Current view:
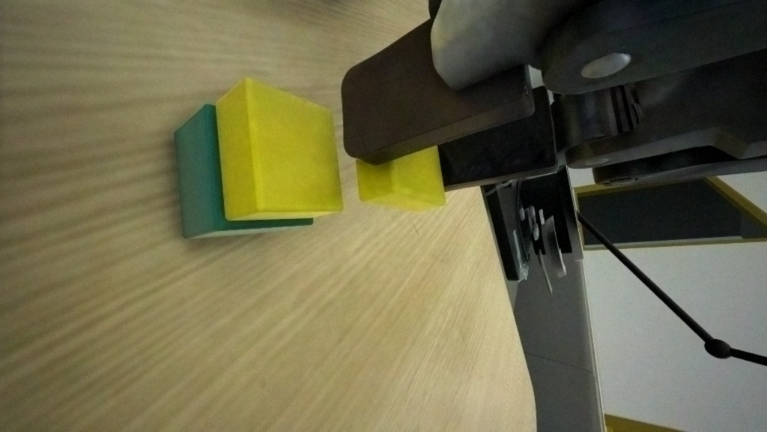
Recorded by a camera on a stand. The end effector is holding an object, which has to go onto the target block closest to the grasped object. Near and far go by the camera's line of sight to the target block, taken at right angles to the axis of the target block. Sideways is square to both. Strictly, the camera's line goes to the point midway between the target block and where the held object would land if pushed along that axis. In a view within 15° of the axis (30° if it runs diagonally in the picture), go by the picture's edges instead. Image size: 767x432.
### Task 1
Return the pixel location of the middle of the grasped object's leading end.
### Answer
[384, 154]
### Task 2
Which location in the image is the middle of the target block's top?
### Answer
[302, 152]
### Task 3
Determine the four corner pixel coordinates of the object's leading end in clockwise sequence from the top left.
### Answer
[346, 81], [403, 120], [415, 213], [357, 202]
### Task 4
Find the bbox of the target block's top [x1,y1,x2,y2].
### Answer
[245, 73, 345, 212]
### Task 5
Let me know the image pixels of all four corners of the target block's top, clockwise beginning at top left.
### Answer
[245, 73], [333, 109], [345, 211], [258, 212]
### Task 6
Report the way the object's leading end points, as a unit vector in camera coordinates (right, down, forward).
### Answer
[-0.80, 0.20, 0.57]
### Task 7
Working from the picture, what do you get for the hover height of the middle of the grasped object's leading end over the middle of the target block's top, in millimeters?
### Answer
15 mm
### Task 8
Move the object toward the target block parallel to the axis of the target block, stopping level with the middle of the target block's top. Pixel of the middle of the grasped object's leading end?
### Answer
[347, 166]
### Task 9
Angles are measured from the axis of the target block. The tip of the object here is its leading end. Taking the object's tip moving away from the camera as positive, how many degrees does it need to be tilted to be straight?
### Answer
2°
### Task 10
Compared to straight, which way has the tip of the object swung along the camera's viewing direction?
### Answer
Toward the camera
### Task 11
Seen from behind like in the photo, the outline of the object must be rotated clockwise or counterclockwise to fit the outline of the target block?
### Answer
counterclockwise
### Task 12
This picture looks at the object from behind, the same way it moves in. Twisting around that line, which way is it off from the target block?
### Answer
Clockwise.
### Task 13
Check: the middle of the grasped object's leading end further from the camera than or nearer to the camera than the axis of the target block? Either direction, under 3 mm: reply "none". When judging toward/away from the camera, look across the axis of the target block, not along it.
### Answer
further
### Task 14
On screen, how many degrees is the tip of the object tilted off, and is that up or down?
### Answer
3°, down
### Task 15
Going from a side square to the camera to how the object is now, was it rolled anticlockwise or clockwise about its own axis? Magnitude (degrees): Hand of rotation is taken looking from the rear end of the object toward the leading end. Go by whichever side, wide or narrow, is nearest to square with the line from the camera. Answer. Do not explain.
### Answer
clockwise, 27°
